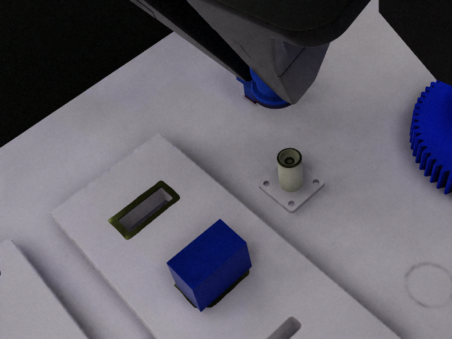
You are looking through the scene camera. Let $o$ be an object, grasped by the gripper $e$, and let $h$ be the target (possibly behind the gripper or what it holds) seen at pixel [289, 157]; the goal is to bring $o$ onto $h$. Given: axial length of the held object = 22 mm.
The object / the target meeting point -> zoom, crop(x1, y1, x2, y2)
crop(200, 70, 340, 210)
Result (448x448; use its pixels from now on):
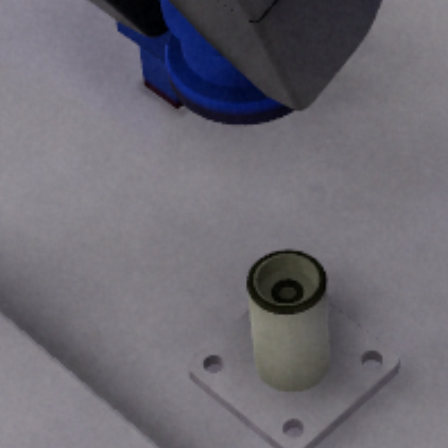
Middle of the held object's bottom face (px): (247, 70)
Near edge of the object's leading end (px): (251, 130)
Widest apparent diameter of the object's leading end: 158 px
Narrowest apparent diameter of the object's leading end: 115 px
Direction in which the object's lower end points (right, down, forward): [0.16, 0.56, 0.81]

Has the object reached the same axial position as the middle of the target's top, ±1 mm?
No
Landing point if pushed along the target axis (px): (265, 273)

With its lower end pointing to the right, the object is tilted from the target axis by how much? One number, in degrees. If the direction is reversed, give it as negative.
2

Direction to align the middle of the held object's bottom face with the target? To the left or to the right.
Right

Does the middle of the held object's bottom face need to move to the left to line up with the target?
No

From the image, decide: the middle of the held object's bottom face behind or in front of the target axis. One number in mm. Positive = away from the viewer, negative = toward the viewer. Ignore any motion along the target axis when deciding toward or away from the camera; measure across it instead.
1.0

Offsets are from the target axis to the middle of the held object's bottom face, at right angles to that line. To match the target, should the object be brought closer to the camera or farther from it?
Closer

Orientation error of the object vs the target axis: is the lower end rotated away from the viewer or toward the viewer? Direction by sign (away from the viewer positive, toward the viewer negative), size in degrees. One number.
2

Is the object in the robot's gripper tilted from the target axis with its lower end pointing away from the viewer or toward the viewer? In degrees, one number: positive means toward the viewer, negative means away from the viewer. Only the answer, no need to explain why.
-2
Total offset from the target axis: 2.4 mm
